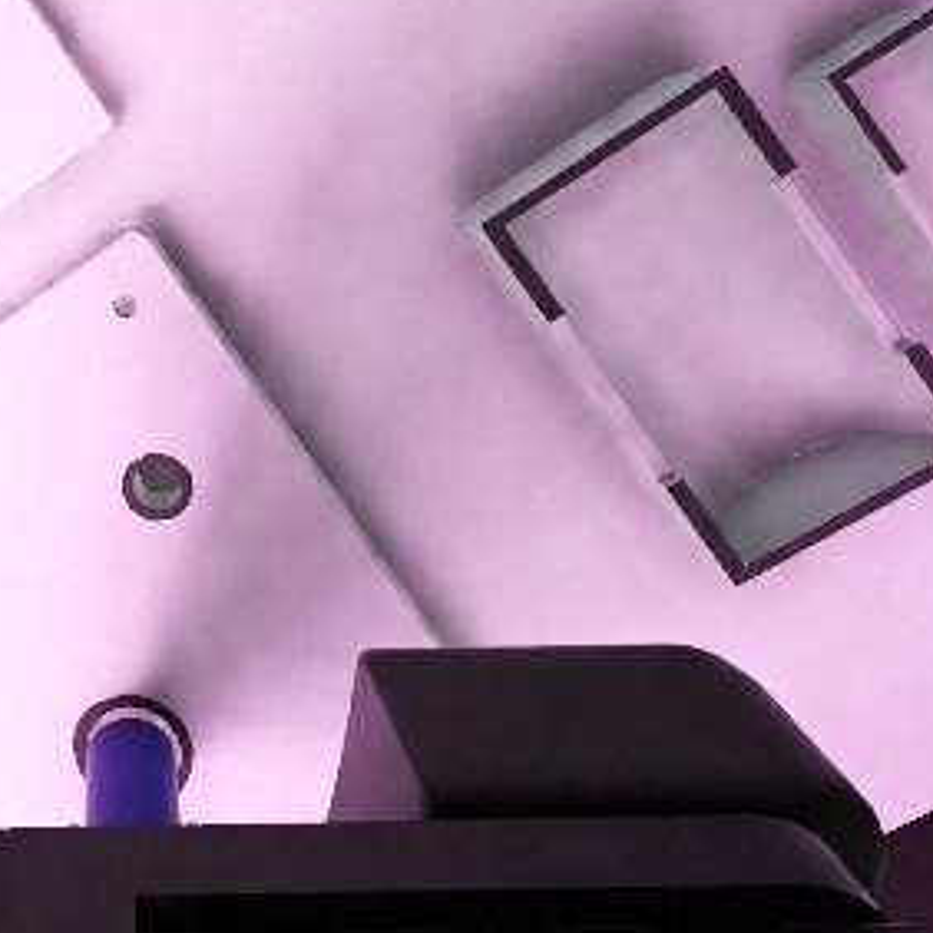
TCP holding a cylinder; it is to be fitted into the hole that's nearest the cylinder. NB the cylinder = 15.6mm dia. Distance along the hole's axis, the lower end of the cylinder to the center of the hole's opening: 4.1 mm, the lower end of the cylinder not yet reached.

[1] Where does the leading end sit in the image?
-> (130, 756)
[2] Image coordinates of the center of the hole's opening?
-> (133, 752)
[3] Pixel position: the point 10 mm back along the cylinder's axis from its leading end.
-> (131, 796)
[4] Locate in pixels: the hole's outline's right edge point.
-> (180, 765)
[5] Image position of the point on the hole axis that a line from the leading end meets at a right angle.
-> (130, 766)
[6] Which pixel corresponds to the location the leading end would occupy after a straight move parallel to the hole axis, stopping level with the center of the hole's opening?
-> (133, 742)
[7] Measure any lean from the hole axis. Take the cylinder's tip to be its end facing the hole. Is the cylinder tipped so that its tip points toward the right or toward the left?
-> Its tip points toward the left.
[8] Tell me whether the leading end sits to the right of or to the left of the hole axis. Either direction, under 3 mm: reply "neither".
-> neither
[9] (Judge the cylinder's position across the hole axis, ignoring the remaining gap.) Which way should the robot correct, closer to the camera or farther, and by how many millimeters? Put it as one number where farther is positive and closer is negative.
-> +1.9 mm
